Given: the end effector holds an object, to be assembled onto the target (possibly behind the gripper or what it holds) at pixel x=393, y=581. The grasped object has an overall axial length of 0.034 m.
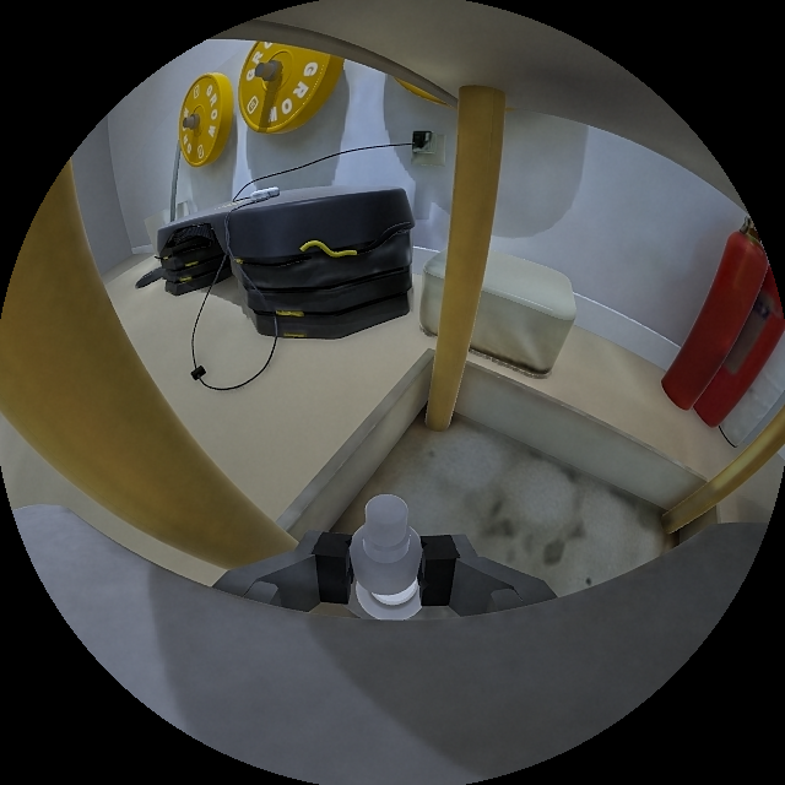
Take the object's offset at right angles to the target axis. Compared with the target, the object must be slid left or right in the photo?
Right
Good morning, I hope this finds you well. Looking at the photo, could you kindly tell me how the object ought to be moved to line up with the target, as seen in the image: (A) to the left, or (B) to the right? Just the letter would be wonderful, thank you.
B
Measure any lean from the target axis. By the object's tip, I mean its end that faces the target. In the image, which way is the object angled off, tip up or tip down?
Tip down
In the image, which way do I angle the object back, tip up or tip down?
Tip up
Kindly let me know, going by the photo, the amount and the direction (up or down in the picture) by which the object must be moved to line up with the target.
Down, 4.8 mm
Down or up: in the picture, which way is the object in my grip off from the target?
up
